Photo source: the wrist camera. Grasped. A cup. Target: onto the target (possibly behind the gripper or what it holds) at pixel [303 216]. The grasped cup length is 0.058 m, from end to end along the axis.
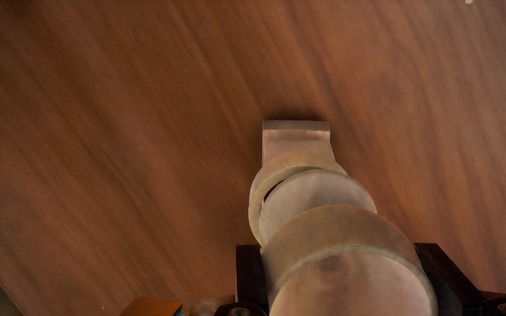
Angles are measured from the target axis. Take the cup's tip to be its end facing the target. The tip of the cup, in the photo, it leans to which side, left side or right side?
left
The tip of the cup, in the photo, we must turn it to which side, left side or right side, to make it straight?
right
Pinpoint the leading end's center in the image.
[317, 222]
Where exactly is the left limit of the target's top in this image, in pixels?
[248, 223]
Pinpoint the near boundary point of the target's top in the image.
[295, 165]
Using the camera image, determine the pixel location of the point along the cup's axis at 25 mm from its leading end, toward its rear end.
[329, 258]
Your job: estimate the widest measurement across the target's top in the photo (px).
111
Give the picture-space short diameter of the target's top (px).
98
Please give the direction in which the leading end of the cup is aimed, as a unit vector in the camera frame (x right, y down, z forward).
[-0.04, -0.35, 0.93]
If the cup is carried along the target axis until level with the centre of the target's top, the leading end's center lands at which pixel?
[315, 212]
